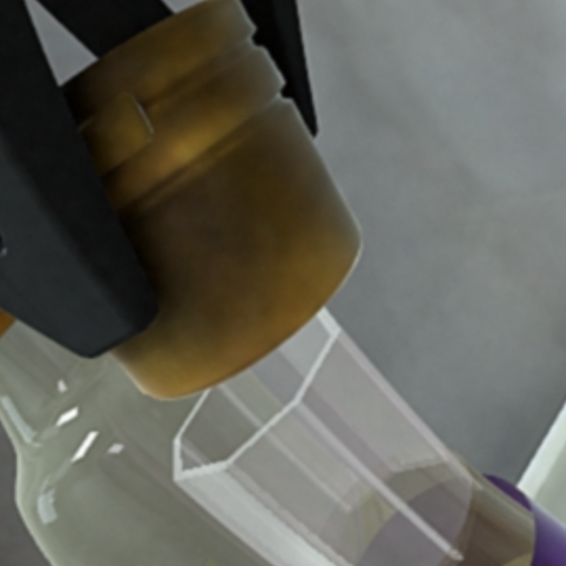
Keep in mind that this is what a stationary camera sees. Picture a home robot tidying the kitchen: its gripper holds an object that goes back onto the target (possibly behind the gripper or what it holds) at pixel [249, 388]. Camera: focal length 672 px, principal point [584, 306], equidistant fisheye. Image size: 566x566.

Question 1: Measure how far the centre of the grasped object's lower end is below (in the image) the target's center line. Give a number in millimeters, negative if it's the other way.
-7
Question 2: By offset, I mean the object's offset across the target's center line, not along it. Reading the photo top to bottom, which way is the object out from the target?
Toward the top
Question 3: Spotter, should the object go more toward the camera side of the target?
Yes
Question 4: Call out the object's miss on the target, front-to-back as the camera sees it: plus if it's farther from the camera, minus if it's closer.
+4 mm
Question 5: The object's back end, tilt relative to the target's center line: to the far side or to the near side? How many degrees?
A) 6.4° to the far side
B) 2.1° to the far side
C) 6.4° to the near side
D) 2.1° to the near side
C
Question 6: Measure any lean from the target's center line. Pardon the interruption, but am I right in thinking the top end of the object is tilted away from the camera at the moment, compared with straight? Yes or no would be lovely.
No
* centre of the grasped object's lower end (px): [247, 303]
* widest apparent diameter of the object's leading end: 272 px
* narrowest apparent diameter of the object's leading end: 94 px
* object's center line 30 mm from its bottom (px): [116, 90]
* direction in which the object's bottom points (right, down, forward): [0.32, 0.77, 0.56]
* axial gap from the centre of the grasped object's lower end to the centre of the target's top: 7 mm
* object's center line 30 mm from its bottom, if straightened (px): [97, 107]
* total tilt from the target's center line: 8.2°
